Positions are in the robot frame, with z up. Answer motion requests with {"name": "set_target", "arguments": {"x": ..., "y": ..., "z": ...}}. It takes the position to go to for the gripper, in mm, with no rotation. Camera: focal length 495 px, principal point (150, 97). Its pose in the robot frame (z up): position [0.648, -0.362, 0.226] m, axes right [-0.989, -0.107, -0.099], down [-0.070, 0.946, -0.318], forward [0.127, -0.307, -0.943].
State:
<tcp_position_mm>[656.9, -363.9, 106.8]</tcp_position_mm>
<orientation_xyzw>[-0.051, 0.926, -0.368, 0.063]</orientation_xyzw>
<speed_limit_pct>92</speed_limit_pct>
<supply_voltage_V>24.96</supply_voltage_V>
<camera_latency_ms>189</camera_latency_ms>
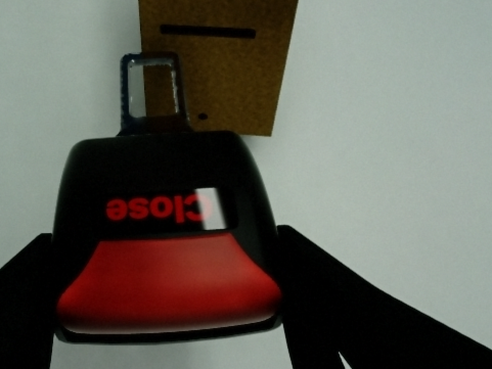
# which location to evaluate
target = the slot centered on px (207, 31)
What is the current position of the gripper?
[656.9, -363.9, 106.8]

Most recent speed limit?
92%

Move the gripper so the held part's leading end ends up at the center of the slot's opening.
{"name": "set_target", "arguments": {"x": 638.7, "y": -374.1, "z": 104.7}}
